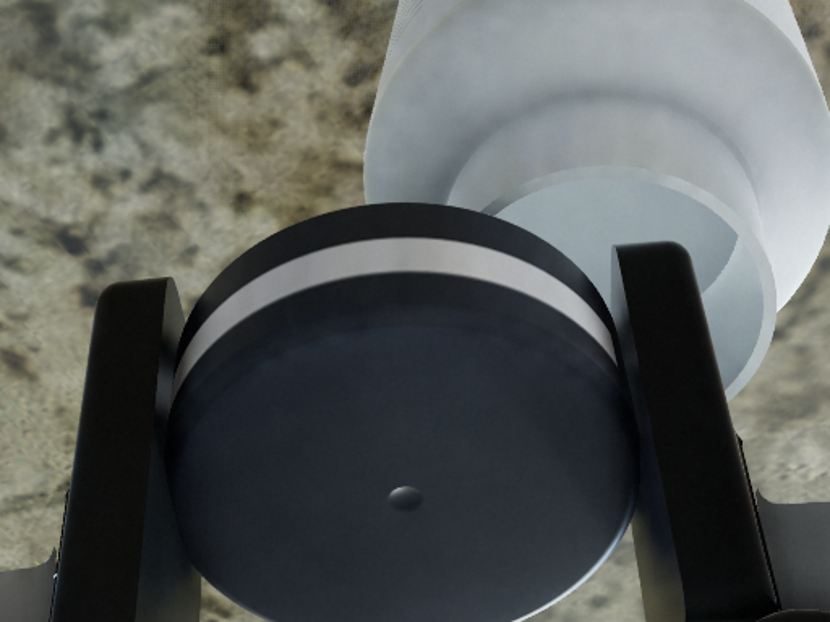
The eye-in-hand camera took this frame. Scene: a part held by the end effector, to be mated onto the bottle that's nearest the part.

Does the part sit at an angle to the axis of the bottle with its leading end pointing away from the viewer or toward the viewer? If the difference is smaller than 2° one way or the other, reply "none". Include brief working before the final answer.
Leading end at (400, 380)
10 mm back along its center line: (403, 460)
If it were straight, that would be at (389, 453)
The difference has a component of 6.4 px away from the viewer
At about 9.12 px/mm, that's 6.4 / 9.12 = 0.7 mm
Its tail end leans asin(0.7 / 10) = 4° that way, so its leading end points toward the viewer
Answer: Toward
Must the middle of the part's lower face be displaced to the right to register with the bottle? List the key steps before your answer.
Leading end at (400, 380), bottle at (604, 314)
Gap along the axis ≈ 7.5 mm
Pushed straight on, it lands at (407, 330)
Its miss has a component of 195.4 px to the left
Scale that way ≈ 10.69 px/mm
Offset = 195.4 / 10.69 = 18.3 mm
Answer: Yes
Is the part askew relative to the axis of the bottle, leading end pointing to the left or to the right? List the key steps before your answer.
Leading end at (400, 380)
10 mm back along its center line: (403, 460)
If it were straight, that would be at (389, 453)
The difference has a component of 14.5 px to the right
At about 11.9 px/mm, that's 14.5 / 11.9 = 1.2 mm
Its tail end leans asin(1.2 / 10) = 7° that way, so its leading end points to the left
Answer: Left
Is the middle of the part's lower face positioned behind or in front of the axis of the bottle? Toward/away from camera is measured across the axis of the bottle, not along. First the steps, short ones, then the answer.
Leading end at (400, 380), bottle at (604, 314)
Gap along the axis ≈ 7.5 mm
Pushed straight on, it lands at (407, 330)
Its miss has a component of 27.2 px away from the viewer
Scale that way ≈ 8.71 px/mm
Offset = 27.2 / 8.71 = 3.1 mm
Answer: Behind
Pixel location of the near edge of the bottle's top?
(618, 165)
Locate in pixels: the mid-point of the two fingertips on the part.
(397, 324)
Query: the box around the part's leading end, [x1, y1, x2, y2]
[177, 198, 620, 531]
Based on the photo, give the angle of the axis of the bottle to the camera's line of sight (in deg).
35
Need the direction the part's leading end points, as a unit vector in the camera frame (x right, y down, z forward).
[-0.06, -0.58, 0.82]
